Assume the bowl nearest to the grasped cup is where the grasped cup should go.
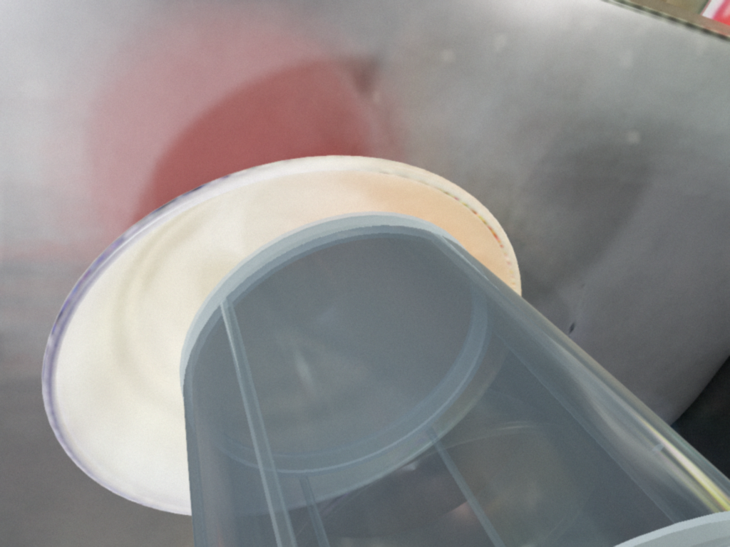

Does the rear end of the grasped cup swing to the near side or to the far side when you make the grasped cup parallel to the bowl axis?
far side
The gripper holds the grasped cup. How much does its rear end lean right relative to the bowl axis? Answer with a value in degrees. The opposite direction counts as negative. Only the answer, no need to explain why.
+3
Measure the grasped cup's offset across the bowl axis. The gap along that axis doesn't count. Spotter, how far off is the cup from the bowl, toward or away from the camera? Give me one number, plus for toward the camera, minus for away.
+15.2 mm
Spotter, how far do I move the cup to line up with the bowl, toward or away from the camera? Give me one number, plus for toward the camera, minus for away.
-15.2 mm
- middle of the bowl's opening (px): (309, 375)
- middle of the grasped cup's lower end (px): (341, 349)
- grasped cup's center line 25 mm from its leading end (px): (364, 391)
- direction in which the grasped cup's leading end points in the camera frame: [-0.36, -0.55, 0.75]
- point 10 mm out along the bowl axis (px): (315, 392)
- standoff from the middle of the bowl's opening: 6.5 mm
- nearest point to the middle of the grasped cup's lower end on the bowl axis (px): (313, 386)
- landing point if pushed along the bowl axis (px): (337, 338)
